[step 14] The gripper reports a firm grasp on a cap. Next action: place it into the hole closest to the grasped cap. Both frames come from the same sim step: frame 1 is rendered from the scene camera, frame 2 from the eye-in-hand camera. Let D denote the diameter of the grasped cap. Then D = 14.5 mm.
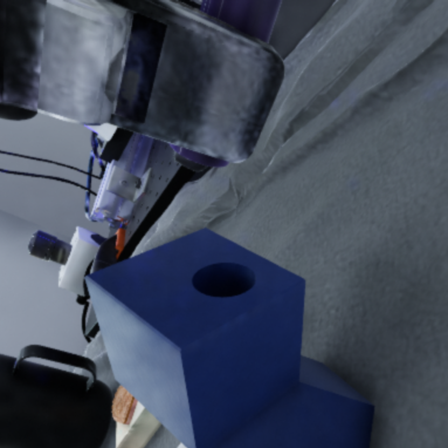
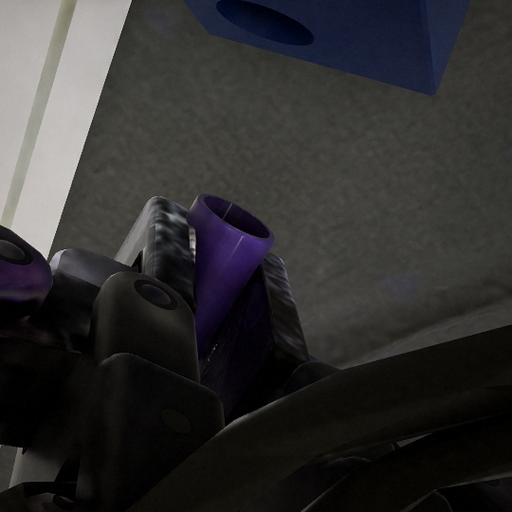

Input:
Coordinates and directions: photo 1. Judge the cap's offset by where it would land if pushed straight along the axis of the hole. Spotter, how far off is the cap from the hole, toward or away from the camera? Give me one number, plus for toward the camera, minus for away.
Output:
-5.9 mm
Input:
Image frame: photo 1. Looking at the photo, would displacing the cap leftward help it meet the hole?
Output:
No
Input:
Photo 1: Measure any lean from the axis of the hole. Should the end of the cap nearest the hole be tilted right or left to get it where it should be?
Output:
right
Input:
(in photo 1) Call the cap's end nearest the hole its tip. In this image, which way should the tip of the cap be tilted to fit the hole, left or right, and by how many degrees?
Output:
Right, 21 degrees
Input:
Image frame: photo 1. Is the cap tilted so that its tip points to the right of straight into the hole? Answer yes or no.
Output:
no
